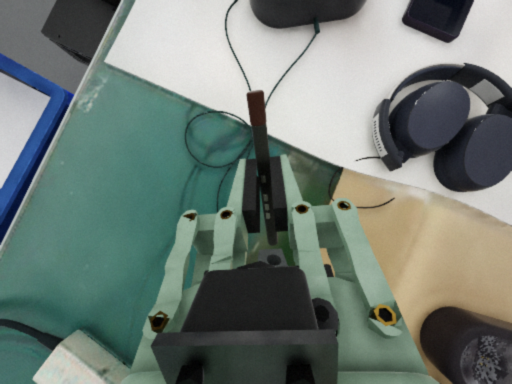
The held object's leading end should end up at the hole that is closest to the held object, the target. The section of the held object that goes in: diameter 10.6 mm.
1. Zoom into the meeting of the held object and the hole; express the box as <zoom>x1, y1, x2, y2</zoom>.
<zoom>250, 200, 350, 300</zoom>
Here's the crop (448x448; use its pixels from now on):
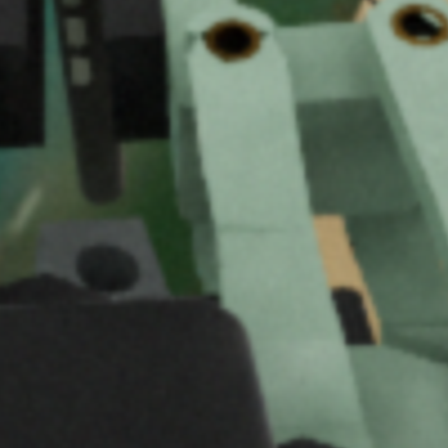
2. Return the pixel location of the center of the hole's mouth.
(107, 268)
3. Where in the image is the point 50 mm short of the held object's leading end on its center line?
(81, 9)
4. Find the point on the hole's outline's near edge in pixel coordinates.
(104, 293)
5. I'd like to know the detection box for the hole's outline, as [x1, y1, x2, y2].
[75, 244, 139, 293]
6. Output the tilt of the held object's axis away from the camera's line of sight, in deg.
42.1 degrees
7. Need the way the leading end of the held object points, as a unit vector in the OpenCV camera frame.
[0.13, 0.83, 0.55]
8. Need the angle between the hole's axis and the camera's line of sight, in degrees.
45.4 degrees
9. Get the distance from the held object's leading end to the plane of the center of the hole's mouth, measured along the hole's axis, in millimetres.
23.3 mm
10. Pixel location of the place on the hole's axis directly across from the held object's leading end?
(118, 190)
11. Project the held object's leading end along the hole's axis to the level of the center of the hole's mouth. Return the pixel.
(92, 267)
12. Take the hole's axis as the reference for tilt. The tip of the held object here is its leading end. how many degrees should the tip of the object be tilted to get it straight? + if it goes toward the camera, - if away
+9.0°
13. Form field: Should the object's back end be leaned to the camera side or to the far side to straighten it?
The back end should be leaned 9.0° to the far side.
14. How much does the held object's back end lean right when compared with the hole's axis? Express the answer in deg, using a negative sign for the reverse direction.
-10.0
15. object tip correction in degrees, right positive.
-10.0
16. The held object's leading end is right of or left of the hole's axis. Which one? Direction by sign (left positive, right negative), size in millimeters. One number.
3.4
